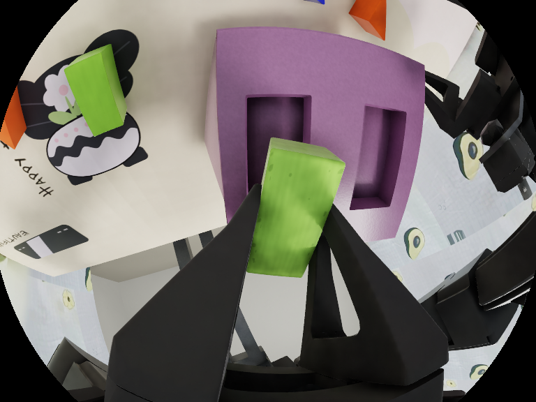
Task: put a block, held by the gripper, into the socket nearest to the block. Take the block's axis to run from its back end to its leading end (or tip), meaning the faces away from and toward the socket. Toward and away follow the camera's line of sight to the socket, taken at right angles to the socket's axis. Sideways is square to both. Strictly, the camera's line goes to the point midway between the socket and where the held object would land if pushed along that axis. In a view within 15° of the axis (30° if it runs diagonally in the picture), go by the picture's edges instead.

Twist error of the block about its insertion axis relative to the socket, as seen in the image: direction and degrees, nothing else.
clockwise 10.4°
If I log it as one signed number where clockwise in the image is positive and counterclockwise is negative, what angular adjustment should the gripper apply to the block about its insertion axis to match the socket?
-10.4°
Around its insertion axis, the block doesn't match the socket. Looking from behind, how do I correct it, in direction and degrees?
Counter-clockwise by 10.4°
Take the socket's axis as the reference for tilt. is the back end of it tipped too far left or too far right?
left
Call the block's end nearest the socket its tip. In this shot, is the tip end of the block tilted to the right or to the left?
It's tilted to the right.
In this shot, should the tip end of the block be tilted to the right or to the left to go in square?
It should be tilted to the left.
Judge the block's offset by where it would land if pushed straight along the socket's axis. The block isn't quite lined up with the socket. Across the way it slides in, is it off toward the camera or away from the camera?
away
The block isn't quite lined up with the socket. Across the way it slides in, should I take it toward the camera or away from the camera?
toward
